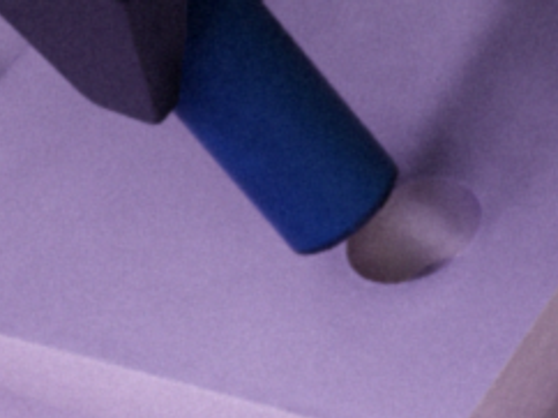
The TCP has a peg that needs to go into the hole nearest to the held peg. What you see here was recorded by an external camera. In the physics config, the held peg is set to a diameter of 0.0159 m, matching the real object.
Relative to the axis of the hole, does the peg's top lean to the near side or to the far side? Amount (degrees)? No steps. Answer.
16.2 deg to the far side
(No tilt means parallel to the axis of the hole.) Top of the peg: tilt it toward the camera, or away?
Toward
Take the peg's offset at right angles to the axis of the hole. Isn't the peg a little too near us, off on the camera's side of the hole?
Yes
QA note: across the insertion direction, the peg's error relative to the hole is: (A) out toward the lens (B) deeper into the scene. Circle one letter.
A
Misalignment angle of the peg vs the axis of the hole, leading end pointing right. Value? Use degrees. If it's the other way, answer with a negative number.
+12.5
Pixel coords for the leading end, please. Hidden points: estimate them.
(346, 209)
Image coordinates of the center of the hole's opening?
(413, 229)
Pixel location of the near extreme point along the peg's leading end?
(354, 236)
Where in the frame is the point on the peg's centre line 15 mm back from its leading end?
(268, 117)
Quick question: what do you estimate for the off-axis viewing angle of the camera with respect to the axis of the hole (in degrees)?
49.9
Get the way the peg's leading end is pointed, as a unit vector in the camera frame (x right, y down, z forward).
[0.63, 0.65, 0.43]
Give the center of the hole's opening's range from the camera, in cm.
34.2 cm
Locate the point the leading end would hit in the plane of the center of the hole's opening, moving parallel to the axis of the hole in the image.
(380, 276)
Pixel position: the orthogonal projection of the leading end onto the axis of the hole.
(380, 161)
